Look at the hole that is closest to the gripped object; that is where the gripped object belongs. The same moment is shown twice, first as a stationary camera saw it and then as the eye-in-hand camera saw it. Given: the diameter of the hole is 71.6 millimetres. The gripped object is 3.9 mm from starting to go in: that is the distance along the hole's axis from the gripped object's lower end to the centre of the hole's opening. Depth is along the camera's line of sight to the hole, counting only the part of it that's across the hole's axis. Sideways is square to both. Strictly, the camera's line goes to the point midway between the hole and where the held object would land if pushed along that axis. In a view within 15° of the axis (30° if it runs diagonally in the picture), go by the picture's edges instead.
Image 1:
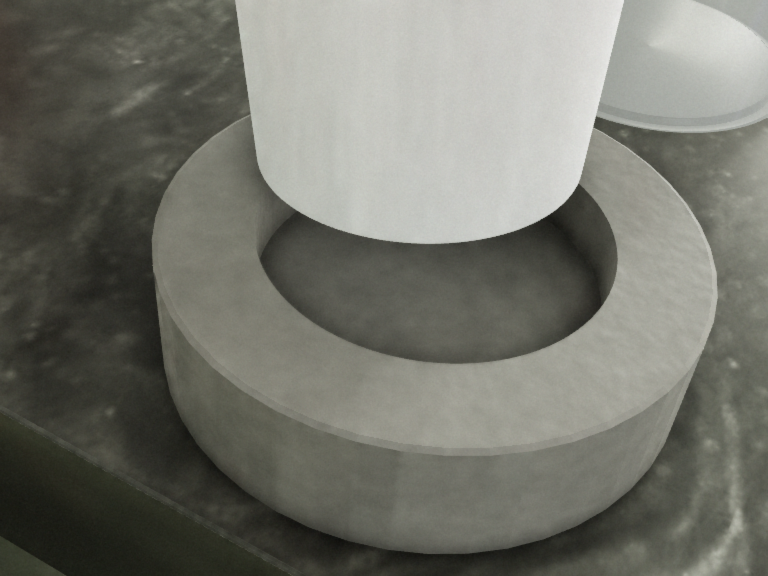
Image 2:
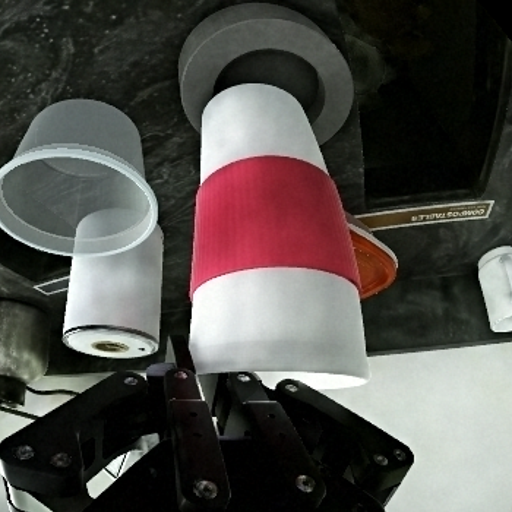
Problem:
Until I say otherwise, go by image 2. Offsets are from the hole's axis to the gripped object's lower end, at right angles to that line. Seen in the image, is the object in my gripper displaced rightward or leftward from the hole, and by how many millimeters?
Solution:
Leftward, 15.3 mm
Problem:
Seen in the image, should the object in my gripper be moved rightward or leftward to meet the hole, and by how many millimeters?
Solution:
Rightward, 15.3 mm
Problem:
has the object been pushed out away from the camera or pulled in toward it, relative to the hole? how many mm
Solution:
pushed out away from the camera, 13.5 mm
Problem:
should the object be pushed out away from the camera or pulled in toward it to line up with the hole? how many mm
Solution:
pulled in toward the camera, 13.5 mm
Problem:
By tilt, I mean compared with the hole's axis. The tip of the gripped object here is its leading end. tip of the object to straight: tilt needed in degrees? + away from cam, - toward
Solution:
+5°
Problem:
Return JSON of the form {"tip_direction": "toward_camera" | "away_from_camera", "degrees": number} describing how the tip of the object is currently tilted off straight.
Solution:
{"tip_direction": "toward_camera", "degrees": 5}
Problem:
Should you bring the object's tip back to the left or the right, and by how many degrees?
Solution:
The left, 3°
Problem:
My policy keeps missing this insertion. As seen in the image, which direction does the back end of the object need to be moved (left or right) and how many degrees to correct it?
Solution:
Right, 3 degrees
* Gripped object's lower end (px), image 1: (419, 153)
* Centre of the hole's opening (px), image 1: (436, 230)
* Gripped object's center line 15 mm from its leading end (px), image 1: (422, 88)
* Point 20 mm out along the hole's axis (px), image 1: (447, 147)
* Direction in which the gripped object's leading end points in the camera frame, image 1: [-0.02, 0.79, 0.61]
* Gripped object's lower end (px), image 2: (254, 122)
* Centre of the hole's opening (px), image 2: (270, 98)
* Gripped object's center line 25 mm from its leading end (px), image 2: (259, 150)
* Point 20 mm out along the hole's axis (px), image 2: (277, 116)
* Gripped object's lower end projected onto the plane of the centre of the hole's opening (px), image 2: (253, 119)
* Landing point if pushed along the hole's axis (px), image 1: (417, 168)
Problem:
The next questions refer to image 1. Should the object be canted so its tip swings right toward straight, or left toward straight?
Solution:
Left
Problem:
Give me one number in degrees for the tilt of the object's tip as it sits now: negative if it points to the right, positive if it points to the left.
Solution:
-3°
